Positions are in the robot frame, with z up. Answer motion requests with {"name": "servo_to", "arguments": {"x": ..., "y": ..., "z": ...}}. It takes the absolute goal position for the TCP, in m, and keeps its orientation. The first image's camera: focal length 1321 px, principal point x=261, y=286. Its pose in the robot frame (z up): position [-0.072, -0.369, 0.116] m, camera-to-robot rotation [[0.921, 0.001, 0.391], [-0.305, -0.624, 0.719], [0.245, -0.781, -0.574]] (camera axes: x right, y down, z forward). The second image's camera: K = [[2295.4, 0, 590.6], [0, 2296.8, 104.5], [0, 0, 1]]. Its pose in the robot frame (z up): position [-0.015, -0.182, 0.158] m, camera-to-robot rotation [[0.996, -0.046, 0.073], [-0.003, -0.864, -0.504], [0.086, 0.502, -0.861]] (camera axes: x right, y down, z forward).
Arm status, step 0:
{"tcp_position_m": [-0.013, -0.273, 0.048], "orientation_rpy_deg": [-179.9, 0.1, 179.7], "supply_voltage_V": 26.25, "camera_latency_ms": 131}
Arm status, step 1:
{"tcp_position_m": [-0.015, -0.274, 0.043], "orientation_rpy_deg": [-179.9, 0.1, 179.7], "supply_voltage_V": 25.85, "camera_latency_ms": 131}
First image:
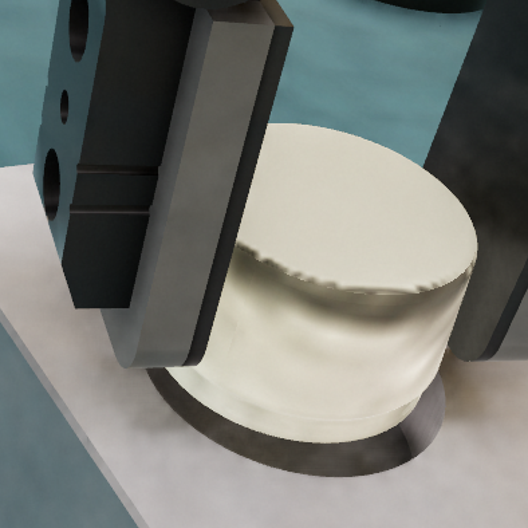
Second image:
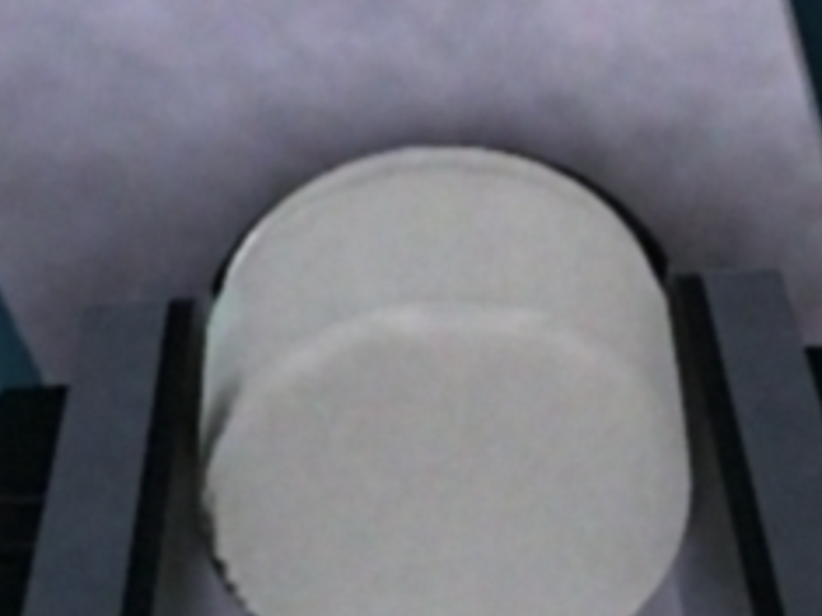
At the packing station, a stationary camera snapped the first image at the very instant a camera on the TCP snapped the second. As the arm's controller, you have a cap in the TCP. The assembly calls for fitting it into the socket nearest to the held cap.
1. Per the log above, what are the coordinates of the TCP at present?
[-0.015, -0.274, 0.043]
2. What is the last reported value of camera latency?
131 ms
